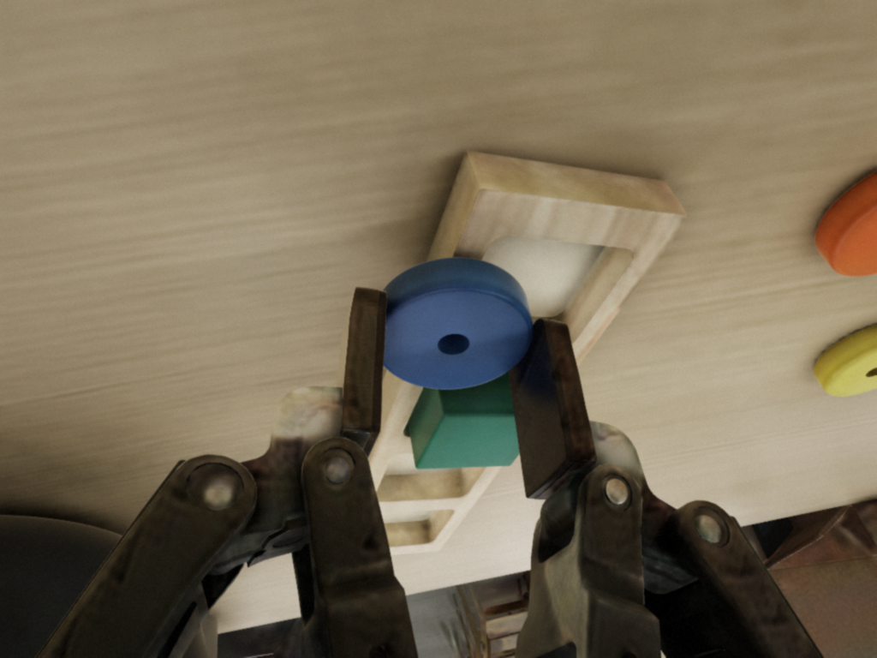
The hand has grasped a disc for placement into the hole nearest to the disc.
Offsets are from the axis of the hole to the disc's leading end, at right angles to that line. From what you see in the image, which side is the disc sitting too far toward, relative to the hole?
The left
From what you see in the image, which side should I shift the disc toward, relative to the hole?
The right
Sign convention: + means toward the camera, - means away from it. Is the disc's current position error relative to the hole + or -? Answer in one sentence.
The error is +.
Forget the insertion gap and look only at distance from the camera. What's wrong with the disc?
Too close to the camera.
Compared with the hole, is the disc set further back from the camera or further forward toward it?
Further forward
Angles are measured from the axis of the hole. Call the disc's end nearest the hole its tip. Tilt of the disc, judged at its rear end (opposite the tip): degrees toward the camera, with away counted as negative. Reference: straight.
5°
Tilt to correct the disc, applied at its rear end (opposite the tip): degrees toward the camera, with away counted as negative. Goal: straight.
-5°
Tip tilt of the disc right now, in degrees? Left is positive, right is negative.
-6°
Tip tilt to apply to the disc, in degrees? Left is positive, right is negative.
+6°
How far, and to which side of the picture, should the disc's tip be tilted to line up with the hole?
6° to the left
